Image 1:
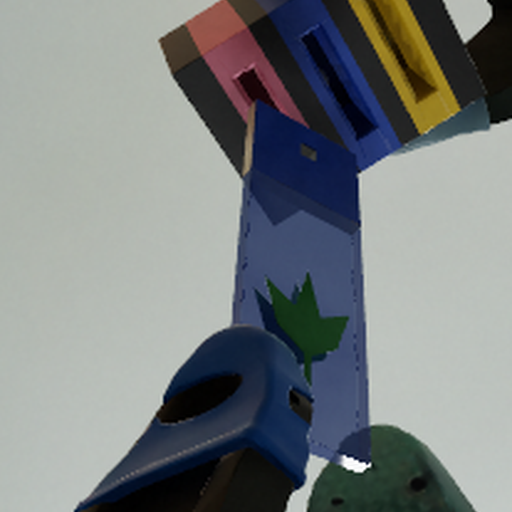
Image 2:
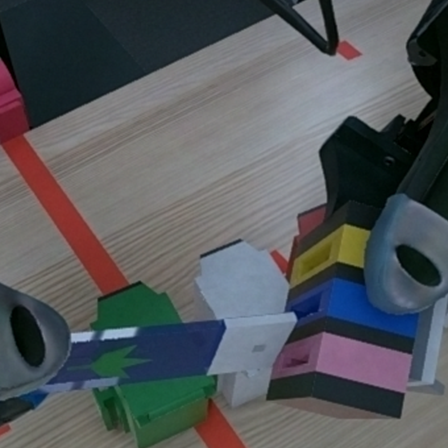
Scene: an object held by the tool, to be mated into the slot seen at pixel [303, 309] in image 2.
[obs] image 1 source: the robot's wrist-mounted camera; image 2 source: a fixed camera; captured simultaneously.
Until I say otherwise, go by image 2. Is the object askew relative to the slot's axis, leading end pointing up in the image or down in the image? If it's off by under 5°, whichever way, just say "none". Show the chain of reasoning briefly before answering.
Leading end at [282, 341]
50 mm back along its center line: [122, 358]
If it were straight, that would be at [123, 300]
The difference has a component of 53.8 px down in the image
At about 3.43 px/mm, that's 53.8 / 3.43 = 15.7 mm
Its tail end leans asin(15.7 / 50) = 18° that way, so its leading end points up in the image
Answer: up
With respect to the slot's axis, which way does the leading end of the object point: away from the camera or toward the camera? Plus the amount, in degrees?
11° away
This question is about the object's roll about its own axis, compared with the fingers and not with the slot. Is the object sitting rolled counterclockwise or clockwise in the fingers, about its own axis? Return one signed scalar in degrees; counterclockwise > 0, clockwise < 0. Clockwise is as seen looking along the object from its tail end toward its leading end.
+14
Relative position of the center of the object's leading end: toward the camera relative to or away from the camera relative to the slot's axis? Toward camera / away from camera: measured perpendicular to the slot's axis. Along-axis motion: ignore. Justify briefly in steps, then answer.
Image 2: leading end at [282, 341], slot at [303, 309]
Image 1: leading end at [303, 132], slot at [338, 83]
Let g be the gap along the axis, d the offset away from image 2's camera, and s the offset downward in image 2
s ≈ 11.2 mm
In image 2 it looks 3.6 mm out along the axis: 0.96 g + 0.29 d - 0.01 s = 3.6
In image 1 it looks 2.8 mm out along the axis: 0.44 g - 0.83 d - 0.36 s = 2.8
Solving: g = 5.5 mm, d = -5.3 mm
Answer: toward
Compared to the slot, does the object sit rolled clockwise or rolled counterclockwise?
counterclockwise
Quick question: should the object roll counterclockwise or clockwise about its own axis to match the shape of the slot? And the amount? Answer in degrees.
28° clockwise
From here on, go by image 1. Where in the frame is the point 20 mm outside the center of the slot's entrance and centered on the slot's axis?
[368, 116]
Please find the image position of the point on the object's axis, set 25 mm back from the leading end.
[303, 213]
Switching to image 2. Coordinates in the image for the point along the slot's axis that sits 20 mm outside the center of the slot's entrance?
[243, 293]
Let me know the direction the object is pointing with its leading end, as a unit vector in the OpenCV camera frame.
[0.96, -0.10, 0.27]
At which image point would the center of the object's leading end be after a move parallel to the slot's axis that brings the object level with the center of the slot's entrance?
[299, 345]
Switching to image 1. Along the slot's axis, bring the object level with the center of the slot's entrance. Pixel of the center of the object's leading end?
[297, 122]
